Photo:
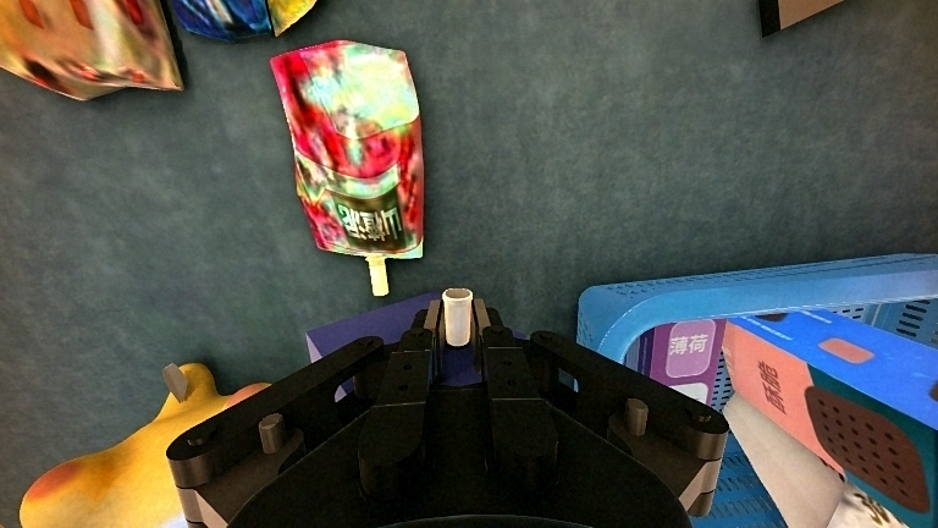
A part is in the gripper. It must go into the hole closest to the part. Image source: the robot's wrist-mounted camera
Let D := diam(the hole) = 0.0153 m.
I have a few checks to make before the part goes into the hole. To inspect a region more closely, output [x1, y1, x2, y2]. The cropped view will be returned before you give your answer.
[400, 270, 530, 400]
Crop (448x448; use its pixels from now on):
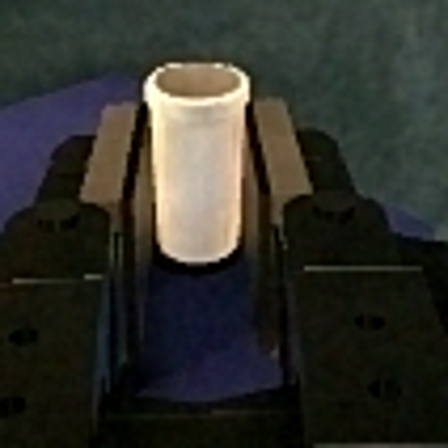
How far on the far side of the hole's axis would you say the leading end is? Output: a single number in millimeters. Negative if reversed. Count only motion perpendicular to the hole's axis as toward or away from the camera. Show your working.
Leading end at (198, 241), hole at (195, 249)
Gap along the axis ≈ 4.7 mm
Pushed straight in, it lands at (198, 267)
Its miss has a component of 18.8 px to the near side
Scale that way ≈ 3.51 px/mm
Offset = 18.8 / 3.51 = 5.4 mm
Final answer: -5.4
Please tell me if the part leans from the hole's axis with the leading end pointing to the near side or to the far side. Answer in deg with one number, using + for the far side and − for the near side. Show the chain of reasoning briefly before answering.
Leading end at (198, 241)
20 mm back along its center line: (197, 126)
If it were straight, that would be at (195, 125)
The difference has a component of 1.7 px to the near side
At about 2.9 px/mm, that's 1.7 / 2.9 = 0.6 mm
Its back end leans asin(0.6 / 20) = 2° that way, so its leading end points to the far side
Final answer: 2
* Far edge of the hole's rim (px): (194, 224)
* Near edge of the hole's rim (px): (196, 276)
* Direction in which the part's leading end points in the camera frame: [-0.01, 0.95, 0.32]
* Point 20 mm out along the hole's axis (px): (192, 137)
